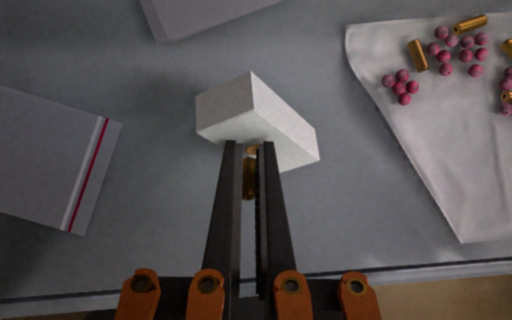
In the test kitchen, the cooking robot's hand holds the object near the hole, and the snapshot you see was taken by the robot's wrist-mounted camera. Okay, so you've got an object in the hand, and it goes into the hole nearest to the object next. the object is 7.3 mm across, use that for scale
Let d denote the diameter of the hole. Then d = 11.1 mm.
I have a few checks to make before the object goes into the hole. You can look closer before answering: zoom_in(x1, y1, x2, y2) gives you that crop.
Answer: zoom_in(200, 110, 300, 210)
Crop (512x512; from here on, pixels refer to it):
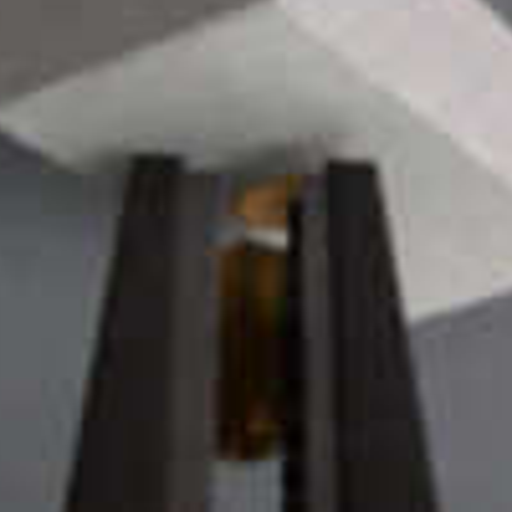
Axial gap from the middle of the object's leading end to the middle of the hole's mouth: 0.4 cm
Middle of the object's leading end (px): (253, 254)
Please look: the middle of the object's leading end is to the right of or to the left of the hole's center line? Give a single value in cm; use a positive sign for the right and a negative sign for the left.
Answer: -0.5
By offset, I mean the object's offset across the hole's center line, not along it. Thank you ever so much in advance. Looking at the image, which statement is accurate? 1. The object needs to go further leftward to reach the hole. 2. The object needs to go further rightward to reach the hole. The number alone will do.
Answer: 2
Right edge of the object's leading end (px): (293, 256)
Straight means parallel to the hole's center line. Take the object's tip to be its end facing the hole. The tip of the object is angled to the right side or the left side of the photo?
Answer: It is angled to the right side.
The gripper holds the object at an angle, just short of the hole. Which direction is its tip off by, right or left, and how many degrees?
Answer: Right, 8 degrees
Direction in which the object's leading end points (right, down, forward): [0.05, -0.89, 0.44]
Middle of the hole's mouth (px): (300, 202)
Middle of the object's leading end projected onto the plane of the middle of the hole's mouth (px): (250, 220)
